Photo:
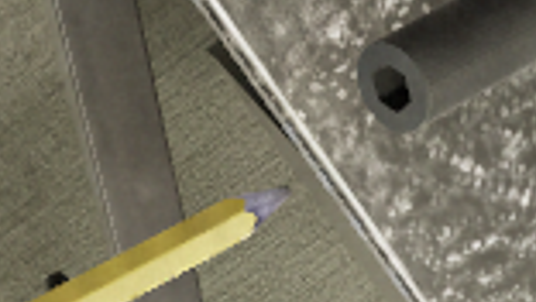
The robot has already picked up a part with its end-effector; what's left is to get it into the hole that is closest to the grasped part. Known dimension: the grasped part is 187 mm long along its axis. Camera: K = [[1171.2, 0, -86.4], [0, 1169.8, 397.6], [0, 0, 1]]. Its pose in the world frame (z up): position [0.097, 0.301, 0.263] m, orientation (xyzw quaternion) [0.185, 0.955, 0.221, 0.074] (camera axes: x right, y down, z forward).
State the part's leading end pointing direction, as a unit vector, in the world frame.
[-0.86, 0.06, -0.50]

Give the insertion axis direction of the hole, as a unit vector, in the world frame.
[-0.90, 0.00, -0.43]

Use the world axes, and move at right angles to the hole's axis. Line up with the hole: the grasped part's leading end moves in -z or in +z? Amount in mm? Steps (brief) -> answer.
Move down in the image ≈ -6.5 mm, along [-0.17, 0.92, 0.35]
Move away from the camera ≈ 0.0 mm, along [0.40, 0.39, -0.83]
z: -6.5 × 0.35 + 0.0 × -0.83 = -2.3 mm
=> 2.3 mm -z

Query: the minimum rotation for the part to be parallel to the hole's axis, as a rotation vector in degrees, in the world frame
[-1, 5, 3]

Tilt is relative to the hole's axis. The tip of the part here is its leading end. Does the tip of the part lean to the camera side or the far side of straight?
It leans to the far side, by 6°.

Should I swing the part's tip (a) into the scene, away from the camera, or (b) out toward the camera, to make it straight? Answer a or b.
b

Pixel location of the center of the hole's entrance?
[391, 88]

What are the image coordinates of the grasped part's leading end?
[288, 190]

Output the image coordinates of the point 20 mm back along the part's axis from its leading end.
[192, 241]

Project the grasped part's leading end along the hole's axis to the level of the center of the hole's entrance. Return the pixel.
[409, 121]
